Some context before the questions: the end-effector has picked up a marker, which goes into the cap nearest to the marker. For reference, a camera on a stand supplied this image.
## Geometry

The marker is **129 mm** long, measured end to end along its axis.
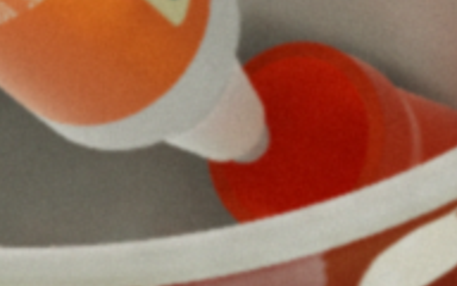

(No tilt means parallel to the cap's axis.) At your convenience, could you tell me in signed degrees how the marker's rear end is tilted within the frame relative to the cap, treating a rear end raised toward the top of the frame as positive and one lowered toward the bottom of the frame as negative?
+11.3°
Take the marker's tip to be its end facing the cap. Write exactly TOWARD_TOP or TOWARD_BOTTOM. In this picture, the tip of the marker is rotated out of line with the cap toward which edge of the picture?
TOWARD_BOTTOM
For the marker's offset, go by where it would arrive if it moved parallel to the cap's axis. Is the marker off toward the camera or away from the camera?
away from the camera
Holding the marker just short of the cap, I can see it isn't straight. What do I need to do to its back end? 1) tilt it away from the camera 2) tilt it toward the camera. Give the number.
1
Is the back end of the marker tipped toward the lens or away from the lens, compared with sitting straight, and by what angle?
Toward the lens, 6.2°
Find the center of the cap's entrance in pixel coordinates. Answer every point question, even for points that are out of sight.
(293, 140)
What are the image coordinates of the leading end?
(250, 143)
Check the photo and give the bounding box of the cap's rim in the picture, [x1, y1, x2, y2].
[221, 58, 368, 224]
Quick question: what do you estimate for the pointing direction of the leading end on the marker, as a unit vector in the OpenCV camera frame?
[0.42, 0.30, 0.86]
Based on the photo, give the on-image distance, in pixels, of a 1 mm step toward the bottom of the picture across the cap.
13.2
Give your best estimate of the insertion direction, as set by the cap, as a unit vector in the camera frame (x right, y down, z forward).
[0.57, 0.14, 0.81]
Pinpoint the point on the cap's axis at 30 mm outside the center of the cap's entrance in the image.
(82, 81)
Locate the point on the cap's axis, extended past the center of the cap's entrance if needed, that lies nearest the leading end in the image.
(285, 138)
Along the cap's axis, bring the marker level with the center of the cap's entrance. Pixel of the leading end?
(258, 145)
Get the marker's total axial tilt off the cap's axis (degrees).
12.9°
